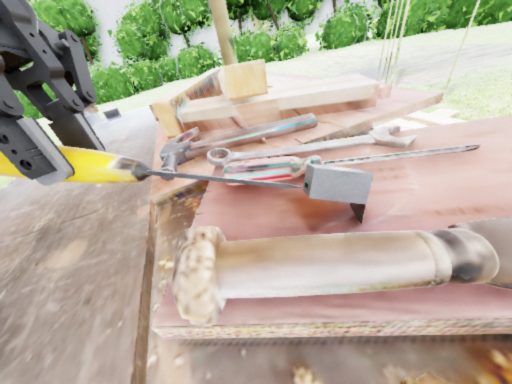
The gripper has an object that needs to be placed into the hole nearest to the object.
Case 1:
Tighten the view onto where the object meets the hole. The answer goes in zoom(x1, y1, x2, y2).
zoom(240, 150, 340, 250)
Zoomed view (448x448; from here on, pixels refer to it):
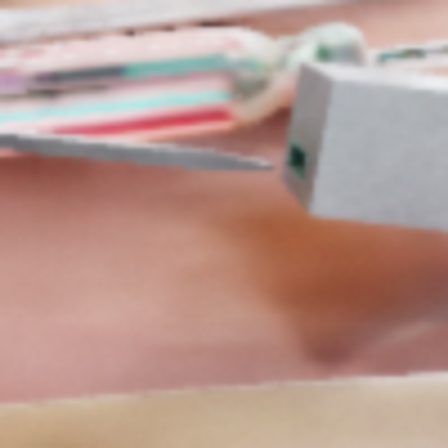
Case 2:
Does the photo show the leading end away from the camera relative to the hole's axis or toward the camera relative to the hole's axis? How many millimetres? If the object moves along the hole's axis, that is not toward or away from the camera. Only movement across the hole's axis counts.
Hard to tell from this view: probably between 8.0 mm toward and 4.0 mm away. I'd look again from closer, or from another side.
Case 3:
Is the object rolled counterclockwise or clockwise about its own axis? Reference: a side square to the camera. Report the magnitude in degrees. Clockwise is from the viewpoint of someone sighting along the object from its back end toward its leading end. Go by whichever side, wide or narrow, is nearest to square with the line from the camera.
Hard to tell from this view: somewhere between 13° clockwise and 26° counterclockwise. I'd look again from closer, or from another side.
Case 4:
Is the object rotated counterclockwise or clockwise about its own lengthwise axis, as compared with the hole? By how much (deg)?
Unclear from this view: probably between 10° clockwise and 30° counterclockwise. I'd look again from closer, or from another side.
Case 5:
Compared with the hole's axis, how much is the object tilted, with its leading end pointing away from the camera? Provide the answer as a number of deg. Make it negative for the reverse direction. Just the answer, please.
0
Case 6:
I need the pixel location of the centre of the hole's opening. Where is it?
(297, 160)
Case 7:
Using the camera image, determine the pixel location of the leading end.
(268, 165)
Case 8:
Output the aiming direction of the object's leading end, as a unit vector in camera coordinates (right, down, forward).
[1.00, 0.10, 0.00]
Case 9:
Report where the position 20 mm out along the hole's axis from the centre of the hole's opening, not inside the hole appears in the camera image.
(172, 146)
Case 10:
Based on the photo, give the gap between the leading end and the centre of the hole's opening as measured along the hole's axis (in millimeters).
4.3 mm
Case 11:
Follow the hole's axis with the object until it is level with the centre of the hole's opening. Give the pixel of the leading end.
(295, 168)
